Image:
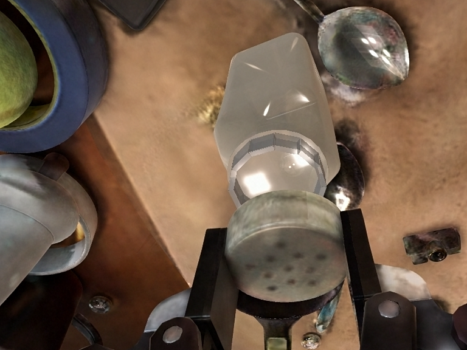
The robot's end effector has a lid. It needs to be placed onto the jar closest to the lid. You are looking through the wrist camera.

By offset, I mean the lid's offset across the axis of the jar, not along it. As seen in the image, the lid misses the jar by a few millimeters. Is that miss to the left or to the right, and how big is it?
To the right, 3.8 mm

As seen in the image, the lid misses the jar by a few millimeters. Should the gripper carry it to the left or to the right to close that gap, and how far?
To the left, 3.8 mm

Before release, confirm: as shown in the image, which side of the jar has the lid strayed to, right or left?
Right

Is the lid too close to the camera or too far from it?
Too far

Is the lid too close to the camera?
No.

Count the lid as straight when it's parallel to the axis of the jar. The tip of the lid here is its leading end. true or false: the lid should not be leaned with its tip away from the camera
false

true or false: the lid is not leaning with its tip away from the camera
true

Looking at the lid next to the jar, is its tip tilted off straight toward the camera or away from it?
Its tip is tilted off toward the camera.
